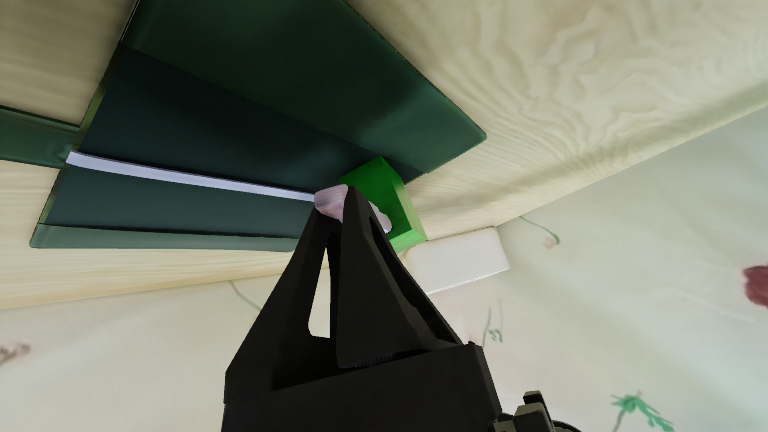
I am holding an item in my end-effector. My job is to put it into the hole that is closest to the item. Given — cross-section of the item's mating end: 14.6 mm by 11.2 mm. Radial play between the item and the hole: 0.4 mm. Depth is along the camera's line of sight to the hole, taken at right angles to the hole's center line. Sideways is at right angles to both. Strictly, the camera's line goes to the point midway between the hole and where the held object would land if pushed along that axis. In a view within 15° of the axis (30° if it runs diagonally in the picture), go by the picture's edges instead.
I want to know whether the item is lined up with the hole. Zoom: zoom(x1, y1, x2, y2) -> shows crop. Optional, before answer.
zoom(320, 170, 420, 270)
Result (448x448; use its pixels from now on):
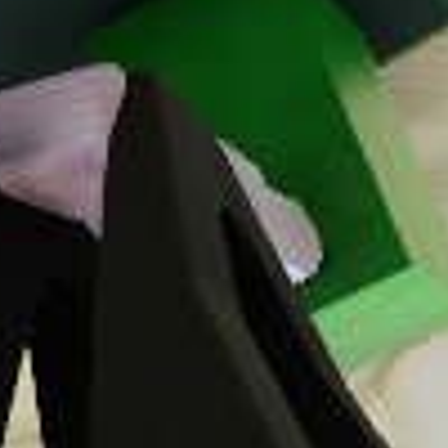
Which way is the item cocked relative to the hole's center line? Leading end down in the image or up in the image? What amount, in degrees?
2° down
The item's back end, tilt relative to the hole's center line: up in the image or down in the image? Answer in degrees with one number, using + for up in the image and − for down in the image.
2
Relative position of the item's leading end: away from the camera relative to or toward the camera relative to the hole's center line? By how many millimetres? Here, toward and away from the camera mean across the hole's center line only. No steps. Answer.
2.2 mm toward
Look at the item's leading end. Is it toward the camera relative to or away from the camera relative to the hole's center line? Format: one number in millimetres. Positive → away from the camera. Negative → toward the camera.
-2.2
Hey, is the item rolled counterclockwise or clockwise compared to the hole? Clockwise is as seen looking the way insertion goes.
Clockwise
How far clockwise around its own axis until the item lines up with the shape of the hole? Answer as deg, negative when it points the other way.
-13
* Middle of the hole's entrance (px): (269, 253)
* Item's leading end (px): (275, 257)
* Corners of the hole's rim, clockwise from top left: (206, 238), (302, 190), (334, 268), (236, 315)
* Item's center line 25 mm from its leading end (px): (200, 213)
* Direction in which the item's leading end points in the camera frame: [0.35, 0.24, 0.91]
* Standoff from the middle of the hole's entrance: 2.4 mm
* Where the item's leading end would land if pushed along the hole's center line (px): (282, 260)
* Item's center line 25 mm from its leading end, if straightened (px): (201, 223)
